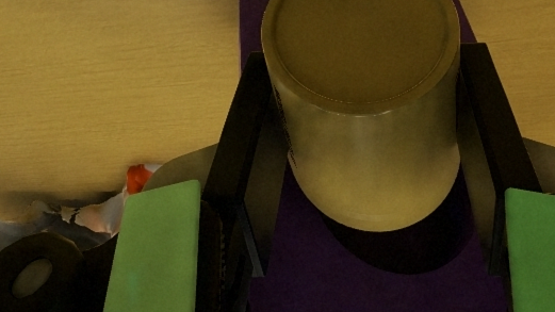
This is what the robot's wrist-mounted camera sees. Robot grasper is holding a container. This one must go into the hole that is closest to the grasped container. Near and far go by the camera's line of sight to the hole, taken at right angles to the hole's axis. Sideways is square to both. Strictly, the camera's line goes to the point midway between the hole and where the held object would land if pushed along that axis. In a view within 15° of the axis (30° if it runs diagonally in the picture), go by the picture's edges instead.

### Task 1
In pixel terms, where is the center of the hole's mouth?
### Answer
(394, 170)
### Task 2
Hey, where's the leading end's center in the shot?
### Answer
(371, 134)
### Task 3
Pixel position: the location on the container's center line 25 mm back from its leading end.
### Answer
(366, 87)
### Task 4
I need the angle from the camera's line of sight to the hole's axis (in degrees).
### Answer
26
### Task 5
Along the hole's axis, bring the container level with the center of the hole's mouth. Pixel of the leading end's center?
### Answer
(363, 154)
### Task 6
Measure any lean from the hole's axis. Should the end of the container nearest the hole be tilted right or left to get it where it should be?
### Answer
left
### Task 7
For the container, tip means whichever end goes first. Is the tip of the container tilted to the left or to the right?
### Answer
The tip is tilted to the right.
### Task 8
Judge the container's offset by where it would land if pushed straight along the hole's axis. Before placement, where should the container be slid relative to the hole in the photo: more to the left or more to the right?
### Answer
It should be slid more to the right.
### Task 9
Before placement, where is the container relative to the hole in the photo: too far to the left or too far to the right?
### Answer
It's too far to the left.
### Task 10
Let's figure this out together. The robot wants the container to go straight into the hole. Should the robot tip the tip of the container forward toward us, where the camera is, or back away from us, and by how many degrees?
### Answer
Forward toward us, 8 degrees.
